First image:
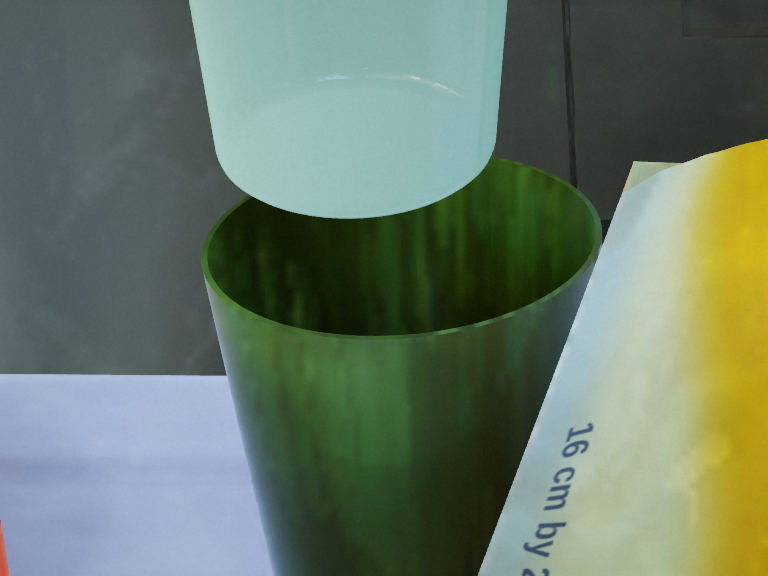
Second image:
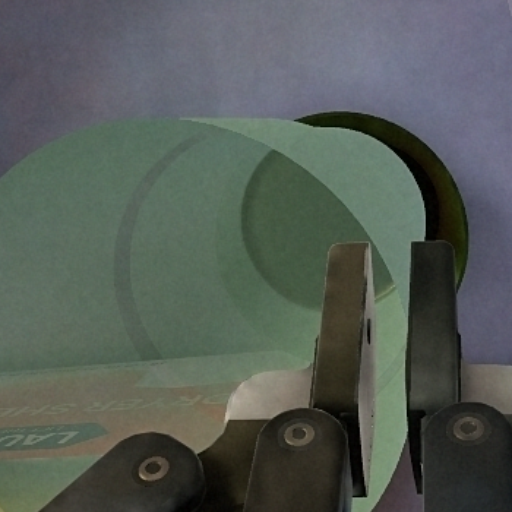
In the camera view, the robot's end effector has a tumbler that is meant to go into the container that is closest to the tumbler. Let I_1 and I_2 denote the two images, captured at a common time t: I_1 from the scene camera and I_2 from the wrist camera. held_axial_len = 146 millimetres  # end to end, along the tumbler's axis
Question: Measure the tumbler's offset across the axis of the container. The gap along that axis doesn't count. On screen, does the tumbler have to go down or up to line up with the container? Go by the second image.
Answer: Down

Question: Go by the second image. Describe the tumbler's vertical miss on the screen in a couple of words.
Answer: Too far up

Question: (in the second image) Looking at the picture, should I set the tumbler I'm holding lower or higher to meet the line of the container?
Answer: lower

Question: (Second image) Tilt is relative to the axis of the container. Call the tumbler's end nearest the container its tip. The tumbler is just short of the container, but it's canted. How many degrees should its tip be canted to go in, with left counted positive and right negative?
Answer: +4°

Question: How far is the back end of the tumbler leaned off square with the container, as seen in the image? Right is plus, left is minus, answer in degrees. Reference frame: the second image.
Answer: -4°

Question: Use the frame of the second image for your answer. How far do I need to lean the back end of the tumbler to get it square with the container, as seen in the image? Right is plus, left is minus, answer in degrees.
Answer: 4°

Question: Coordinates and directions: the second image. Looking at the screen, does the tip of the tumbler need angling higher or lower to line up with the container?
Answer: Lower

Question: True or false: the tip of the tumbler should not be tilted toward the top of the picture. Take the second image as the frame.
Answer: True
